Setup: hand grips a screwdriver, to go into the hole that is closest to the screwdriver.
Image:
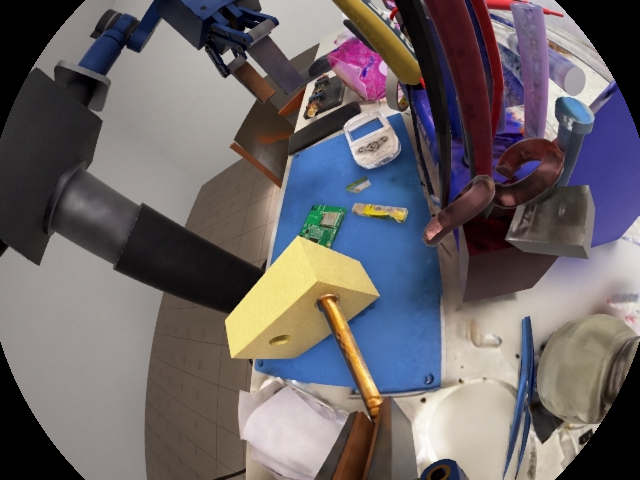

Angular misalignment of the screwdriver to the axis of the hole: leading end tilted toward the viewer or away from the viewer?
away
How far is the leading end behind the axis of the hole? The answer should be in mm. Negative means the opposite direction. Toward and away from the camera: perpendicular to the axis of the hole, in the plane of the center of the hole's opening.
-7.0
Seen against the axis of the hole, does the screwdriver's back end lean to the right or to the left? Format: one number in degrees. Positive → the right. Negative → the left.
-1
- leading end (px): x=326, y=297
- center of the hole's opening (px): x=327, y=301
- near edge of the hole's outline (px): x=324, y=295
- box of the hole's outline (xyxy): [314, 293, 340, 309]
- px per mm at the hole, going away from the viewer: 0.7
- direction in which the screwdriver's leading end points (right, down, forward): [-0.33, -0.65, 0.68]
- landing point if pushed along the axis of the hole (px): x=326, y=297
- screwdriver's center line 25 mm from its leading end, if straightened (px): x=341, y=331
